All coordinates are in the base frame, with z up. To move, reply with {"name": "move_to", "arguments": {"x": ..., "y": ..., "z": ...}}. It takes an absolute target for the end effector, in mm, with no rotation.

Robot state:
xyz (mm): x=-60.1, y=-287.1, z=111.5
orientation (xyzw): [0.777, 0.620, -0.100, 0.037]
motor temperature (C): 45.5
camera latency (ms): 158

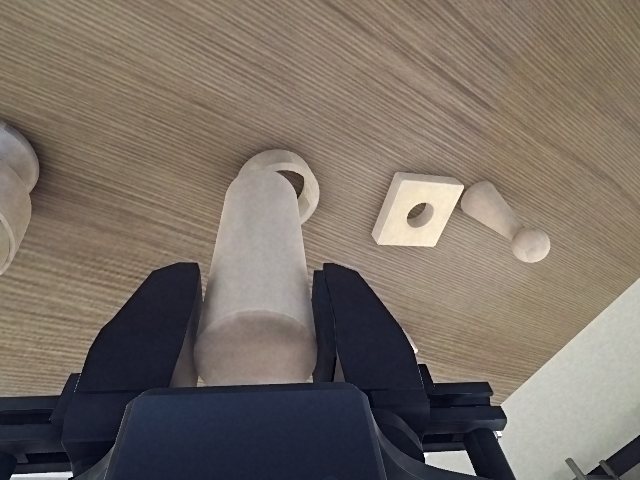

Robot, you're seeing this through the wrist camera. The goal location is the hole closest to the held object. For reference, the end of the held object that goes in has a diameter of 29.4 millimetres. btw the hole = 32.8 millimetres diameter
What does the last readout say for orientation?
[0.777, 0.620, -0.100, 0.037]
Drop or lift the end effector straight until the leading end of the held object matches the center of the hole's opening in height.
{"name": "move_to", "arguments": {"x": -60.1, "y": -287.1, "z": 79.2}}
